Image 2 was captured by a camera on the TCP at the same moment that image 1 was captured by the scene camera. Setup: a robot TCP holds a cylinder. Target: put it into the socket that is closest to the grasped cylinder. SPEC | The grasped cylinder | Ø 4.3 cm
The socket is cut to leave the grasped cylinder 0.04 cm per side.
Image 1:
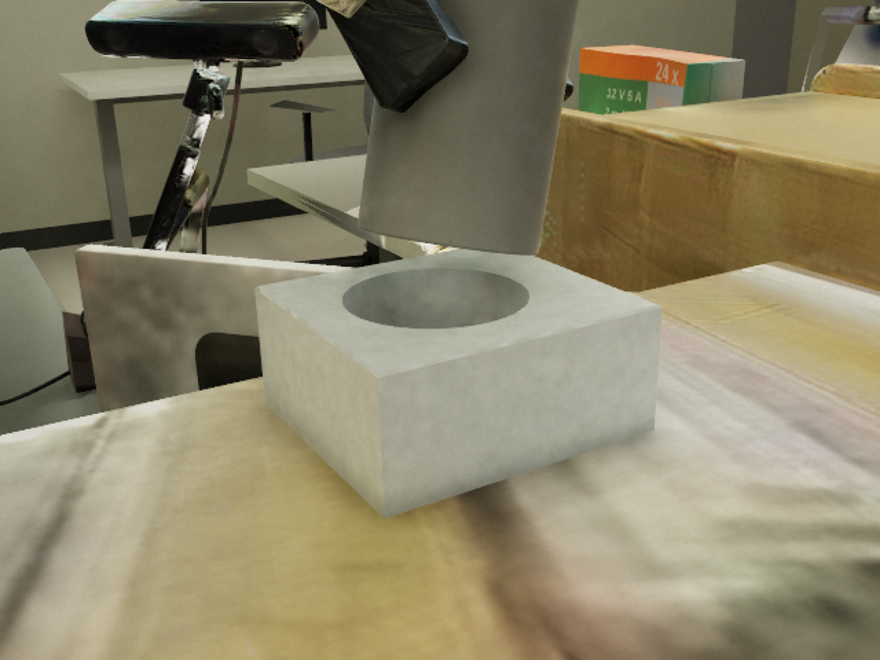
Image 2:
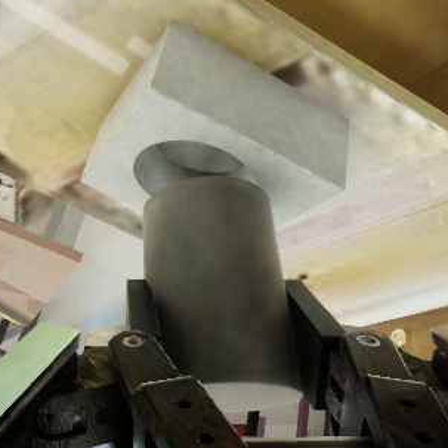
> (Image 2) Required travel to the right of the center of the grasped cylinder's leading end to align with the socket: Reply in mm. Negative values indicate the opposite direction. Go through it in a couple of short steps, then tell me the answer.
Leading end at (205, 210), socket at (192, 180)
Gap along the axis ≈ 11.4 mm
Pushed straight in, it lands at (211, 183)
Its miss has a component of 19.2 px to the right
Scale that way ≈ 2.86 px/mm
Offset = 19.2 / 2.86 = 6.7 mm
So: -6.7
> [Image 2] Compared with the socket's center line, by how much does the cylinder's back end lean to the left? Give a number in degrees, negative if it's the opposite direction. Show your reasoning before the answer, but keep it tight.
Leading end at (205, 210)
50 mm back along its center line: (219, 358)
If it were straight, that would be at (173, 351)
The difference has a component of 46.6 px to the right
At about 3.5 px/mm, that's 46.6 / 3.5 = 13.3 mm
Its back end leans asin(13.3 / 50) = 15° that way, so its leading end points to the left
So: -15
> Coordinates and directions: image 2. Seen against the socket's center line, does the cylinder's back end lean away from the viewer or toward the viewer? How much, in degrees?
1° away
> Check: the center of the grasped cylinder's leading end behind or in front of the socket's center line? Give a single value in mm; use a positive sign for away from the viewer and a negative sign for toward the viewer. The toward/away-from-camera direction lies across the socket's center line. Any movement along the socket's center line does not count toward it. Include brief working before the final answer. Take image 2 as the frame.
Image 2: leading end at (205, 210), socket at (192, 180)
Image 1: leading end at (447, 241), socket at (435, 295)
Let g be the gap along the axis, d the offset away from image 2's camera, and s the offset to the right in image 2
s ≈ 6.7 mm
In image 2 it looks 8.7 mm out along the axis: 0.82 g + 0.57 d - 0.01 s = 8.7
In image 1 it looks 12.7 mm out along the axis: 0.95 g - 0.19 d + 0.26 s = 12.7
Solving: g = 11.3 mm, d = -0.9 mm
So: -0.9
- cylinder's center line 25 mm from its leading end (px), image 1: (463, 134)
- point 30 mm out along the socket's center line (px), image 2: (174, 254)
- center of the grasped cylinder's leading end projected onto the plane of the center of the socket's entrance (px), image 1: (448, 287)
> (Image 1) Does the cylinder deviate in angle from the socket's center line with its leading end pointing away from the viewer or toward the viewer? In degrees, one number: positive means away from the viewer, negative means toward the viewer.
-12
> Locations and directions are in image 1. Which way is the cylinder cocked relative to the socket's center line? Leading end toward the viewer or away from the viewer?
toward
